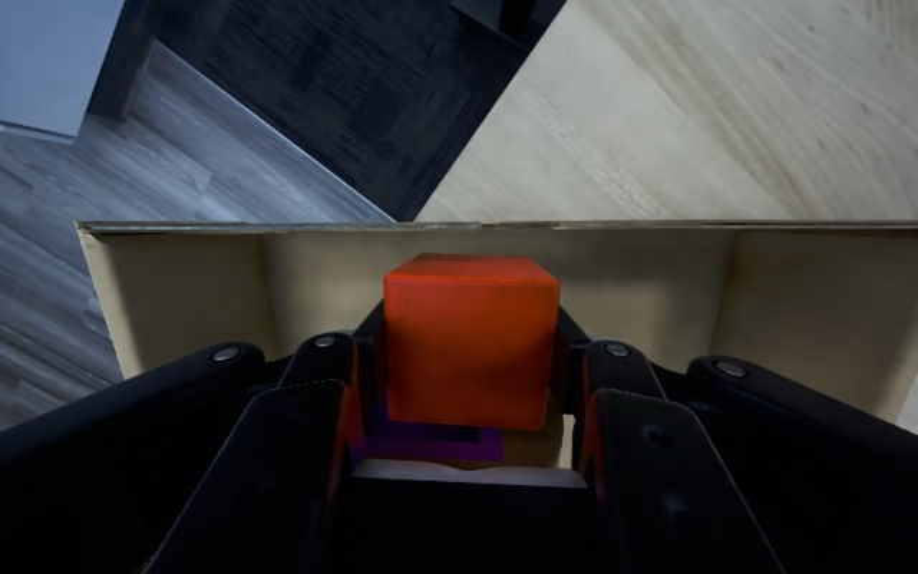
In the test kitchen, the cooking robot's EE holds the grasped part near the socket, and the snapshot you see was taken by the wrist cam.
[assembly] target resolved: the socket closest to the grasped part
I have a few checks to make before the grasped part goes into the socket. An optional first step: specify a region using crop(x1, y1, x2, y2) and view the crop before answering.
crop(160, 24, 710, 574)
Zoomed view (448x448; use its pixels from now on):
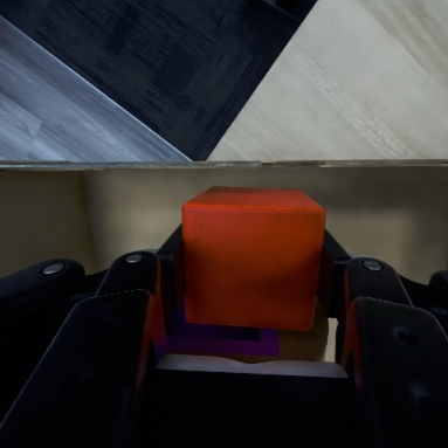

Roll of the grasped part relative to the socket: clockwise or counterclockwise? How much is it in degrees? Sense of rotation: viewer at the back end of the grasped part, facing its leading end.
clockwise, 1°

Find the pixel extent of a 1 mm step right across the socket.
2.0

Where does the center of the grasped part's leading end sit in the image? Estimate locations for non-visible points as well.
(250, 291)

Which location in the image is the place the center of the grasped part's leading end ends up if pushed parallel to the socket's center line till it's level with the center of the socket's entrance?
(250, 293)

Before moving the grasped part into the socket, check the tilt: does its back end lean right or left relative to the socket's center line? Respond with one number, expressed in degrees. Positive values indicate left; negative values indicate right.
0

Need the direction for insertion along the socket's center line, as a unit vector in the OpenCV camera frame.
[-0.03, 0.97, 0.25]

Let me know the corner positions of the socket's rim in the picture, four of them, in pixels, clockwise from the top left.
(173, 266), (259, 270), (262, 341), (123, 333)

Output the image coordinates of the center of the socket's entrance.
(207, 294)

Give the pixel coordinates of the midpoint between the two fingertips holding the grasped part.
(250, 239)

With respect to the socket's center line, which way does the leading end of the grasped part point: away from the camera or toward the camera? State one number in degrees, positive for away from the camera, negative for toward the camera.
-1

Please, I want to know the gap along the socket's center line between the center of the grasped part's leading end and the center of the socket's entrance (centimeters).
0.1 cm

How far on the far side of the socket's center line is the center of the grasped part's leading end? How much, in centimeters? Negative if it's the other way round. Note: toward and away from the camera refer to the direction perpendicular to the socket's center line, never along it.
0.0

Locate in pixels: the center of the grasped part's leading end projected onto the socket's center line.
(207, 292)
